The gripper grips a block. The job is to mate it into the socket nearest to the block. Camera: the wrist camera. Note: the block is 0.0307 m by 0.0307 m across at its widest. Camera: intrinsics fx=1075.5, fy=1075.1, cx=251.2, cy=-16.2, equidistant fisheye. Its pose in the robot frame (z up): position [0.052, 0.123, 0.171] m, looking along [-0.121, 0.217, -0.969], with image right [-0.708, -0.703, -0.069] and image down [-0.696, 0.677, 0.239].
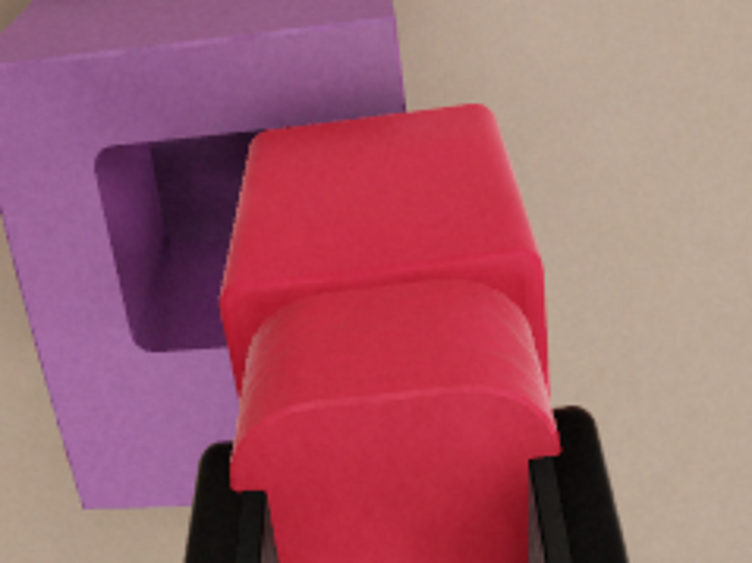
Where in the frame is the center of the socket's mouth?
(229, 245)

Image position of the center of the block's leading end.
(384, 227)

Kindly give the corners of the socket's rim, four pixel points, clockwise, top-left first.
(89, 147), (335, 121), (362, 334), (135, 353)

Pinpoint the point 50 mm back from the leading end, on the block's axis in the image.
(399, 481)

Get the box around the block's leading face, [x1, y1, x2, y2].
[245, 98, 512, 340]

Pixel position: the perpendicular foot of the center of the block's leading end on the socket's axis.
(228, 252)

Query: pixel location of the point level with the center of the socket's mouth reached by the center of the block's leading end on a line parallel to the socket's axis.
(384, 221)

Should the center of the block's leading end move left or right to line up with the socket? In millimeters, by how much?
left, 20 mm

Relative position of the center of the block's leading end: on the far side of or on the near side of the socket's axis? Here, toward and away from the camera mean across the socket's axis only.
near side

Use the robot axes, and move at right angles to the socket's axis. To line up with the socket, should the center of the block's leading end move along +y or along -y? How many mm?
+y, 17 mm

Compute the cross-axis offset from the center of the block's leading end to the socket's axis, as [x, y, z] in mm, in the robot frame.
[11.2, 16.9, 0.0]

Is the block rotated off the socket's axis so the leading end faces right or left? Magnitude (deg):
right, 1°

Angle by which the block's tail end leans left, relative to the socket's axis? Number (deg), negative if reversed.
+1

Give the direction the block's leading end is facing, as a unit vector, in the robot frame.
[-0.01, -0.01, -1.00]

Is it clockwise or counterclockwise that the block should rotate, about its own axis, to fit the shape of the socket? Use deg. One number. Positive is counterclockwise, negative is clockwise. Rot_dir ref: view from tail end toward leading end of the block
-1

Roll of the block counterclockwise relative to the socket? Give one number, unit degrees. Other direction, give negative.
+1
